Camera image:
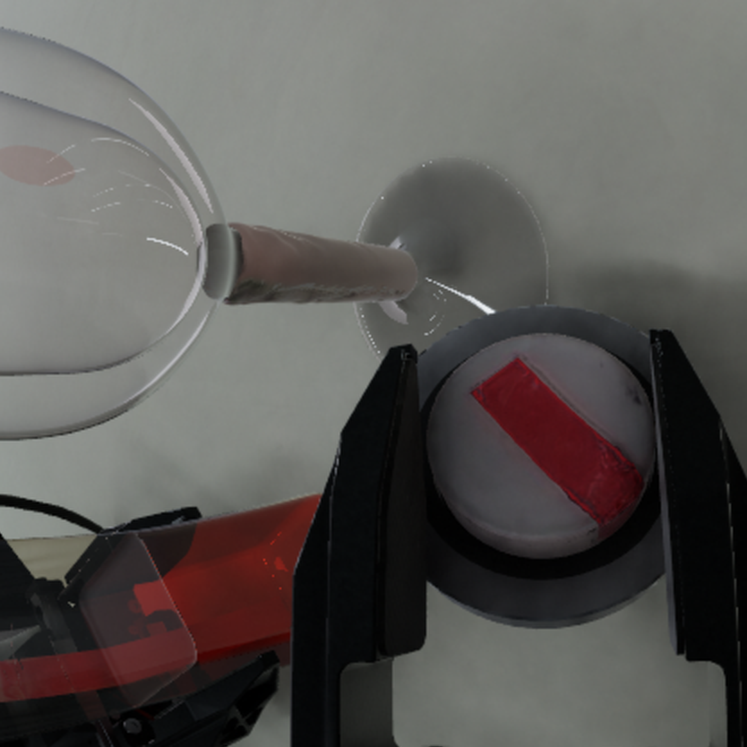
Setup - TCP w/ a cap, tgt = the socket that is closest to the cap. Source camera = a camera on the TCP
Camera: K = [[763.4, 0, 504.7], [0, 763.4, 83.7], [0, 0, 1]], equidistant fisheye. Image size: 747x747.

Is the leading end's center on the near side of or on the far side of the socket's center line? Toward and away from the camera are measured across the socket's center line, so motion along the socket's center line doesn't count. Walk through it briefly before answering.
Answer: Leading end at (543, 457), socket at (542, 452)
Gap along the axis ≈ 2.7 mm
Pushed straight in, it lands at (543, 461)
Its miss has a component of 9.3 px to the near side
Scale that way ≈ 4.93 px/mm
Offset = 9.3 / 4.93 = 1.9 mm
Final answer: Near side
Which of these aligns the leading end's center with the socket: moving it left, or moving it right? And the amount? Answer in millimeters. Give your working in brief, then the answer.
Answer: Leading end at (543, 457), socket at (542, 452)
Gap along the axis ≈ 2.7 mm
Pushed straight in, it lands at (543, 461)
Its miss has a component of 0.1 px right
Scale that way ≈ 5.38 px/mm
Offset = 0.1 / 5.38 = 0.0 mm
Final answer: 0.0 mm
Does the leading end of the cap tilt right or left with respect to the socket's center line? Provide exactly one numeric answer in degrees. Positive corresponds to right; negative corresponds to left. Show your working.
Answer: Leading end at (543, 457)
10 mm back along its center line: (541, 439)
If it were straight, that would be at (542, 440)
The difference has a component of 1.1 px left
At about 5.85 px/mm, that's 1.1 / 5.85 = 0.2 mm
Its rear end leans asin(0.2 / 10) = 1° that way, so its leading end points right
Final answer: 1
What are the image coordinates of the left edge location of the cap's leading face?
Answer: (436, 461)
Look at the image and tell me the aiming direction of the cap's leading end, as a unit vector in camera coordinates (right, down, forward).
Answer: [0.08, 0.72, 0.69]
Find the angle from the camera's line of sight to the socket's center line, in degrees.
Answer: 18°
